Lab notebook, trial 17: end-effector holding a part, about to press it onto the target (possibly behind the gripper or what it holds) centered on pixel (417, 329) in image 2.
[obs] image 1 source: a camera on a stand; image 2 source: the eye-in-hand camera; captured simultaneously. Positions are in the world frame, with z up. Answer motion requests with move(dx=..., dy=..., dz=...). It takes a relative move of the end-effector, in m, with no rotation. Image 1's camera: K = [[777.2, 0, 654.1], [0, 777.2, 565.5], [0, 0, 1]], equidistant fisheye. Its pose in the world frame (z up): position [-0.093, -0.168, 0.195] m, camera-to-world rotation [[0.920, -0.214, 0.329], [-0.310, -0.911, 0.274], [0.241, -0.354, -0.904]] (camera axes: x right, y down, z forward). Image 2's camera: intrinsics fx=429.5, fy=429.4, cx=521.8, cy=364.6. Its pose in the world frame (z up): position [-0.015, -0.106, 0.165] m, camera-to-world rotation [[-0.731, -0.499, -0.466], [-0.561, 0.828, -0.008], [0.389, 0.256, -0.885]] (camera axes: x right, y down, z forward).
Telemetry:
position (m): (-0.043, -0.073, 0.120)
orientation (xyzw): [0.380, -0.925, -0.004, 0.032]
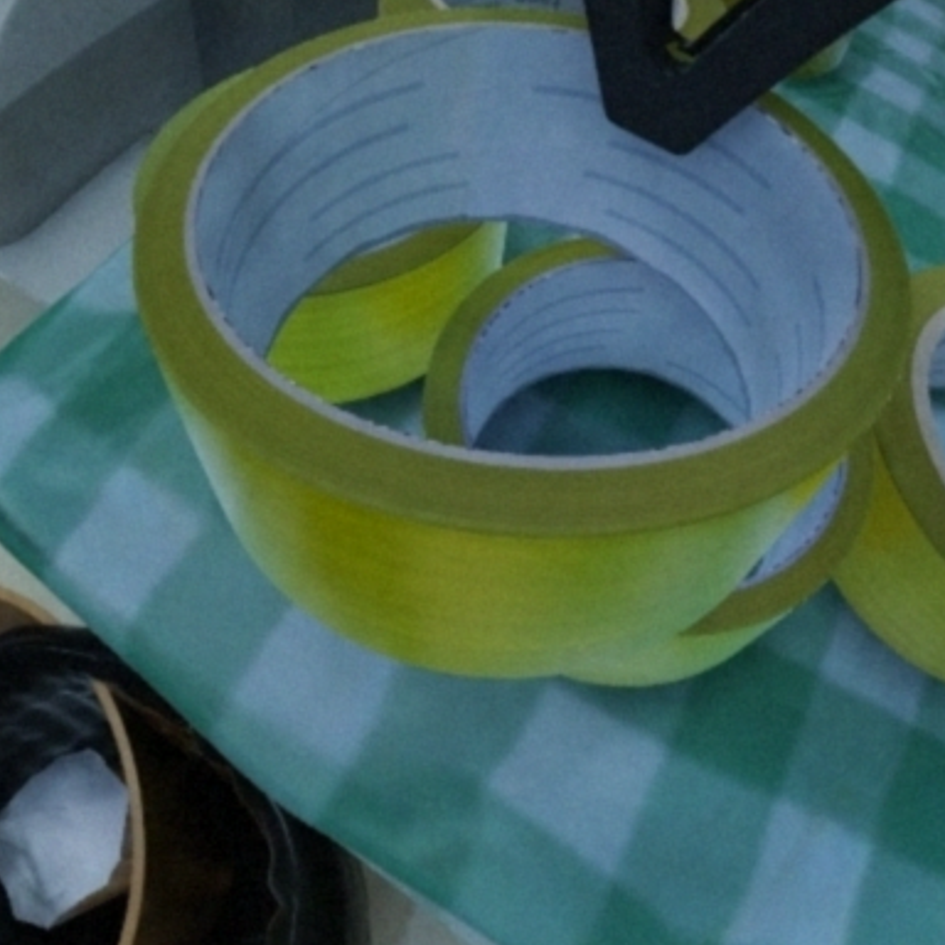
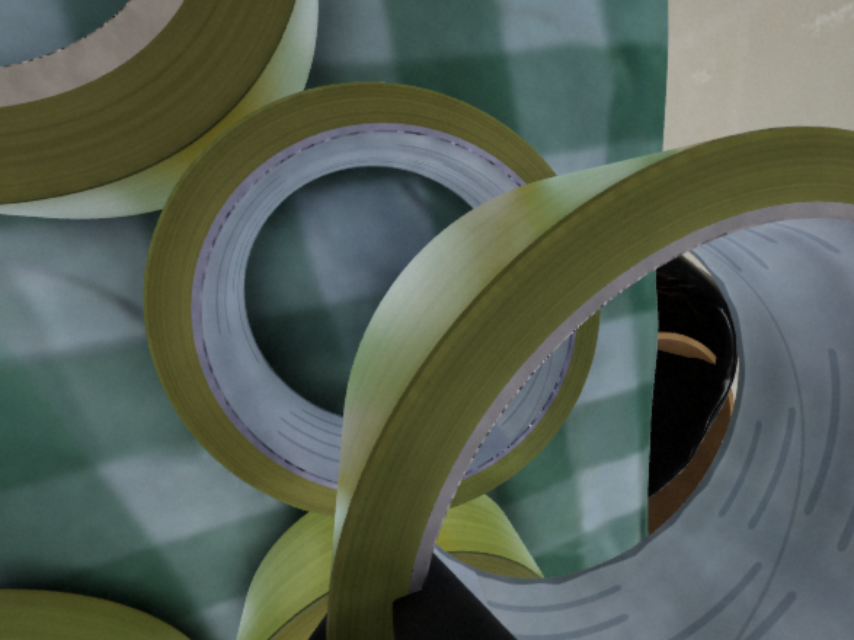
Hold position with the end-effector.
move(dx=0.000, dy=0.000, dz=0.000)
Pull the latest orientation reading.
[0.380, -0.925, -0.004, 0.032]
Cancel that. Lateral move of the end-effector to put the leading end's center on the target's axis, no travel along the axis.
move(dx=0.033, dy=0.004, dz=0.000)
